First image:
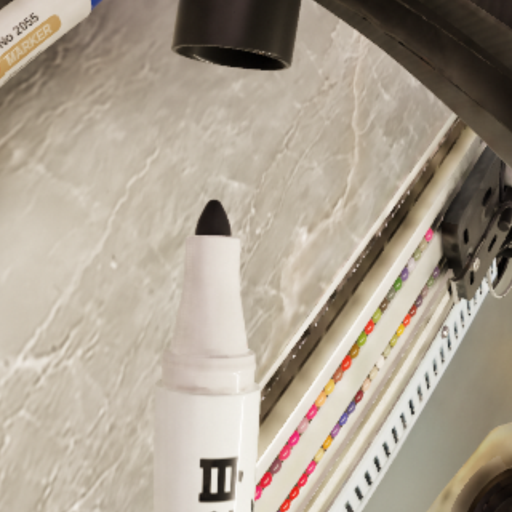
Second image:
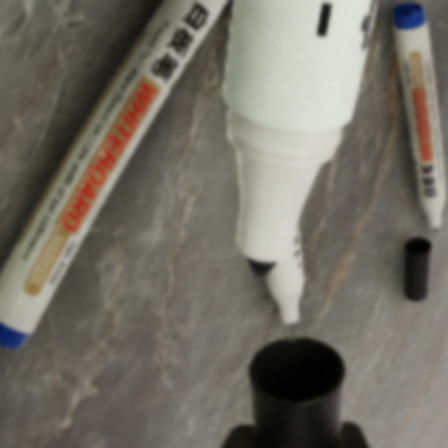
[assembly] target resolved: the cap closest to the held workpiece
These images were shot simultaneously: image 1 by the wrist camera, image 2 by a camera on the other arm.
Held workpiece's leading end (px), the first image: (214, 199)
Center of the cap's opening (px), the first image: (230, 58)
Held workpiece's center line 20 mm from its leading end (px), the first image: (208, 355)
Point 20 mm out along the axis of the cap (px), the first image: (205, 221)
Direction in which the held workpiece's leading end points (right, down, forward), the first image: [0.04, -0.98, -0.21]
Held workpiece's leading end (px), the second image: (259, 274)
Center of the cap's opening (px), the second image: (297, 368)
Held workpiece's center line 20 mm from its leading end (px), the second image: (282, 133)
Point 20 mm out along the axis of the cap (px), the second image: (295, 253)
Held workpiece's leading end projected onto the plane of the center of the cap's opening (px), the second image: (265, 372)
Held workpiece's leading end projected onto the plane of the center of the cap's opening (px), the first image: (235, 64)
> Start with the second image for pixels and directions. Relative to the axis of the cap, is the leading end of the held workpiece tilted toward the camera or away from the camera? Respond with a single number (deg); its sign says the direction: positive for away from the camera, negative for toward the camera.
+7
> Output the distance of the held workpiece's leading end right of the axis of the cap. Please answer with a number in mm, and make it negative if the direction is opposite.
-4.6
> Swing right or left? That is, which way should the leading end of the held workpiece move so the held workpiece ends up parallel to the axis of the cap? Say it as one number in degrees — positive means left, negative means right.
-10
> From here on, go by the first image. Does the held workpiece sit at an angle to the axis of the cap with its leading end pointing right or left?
Left
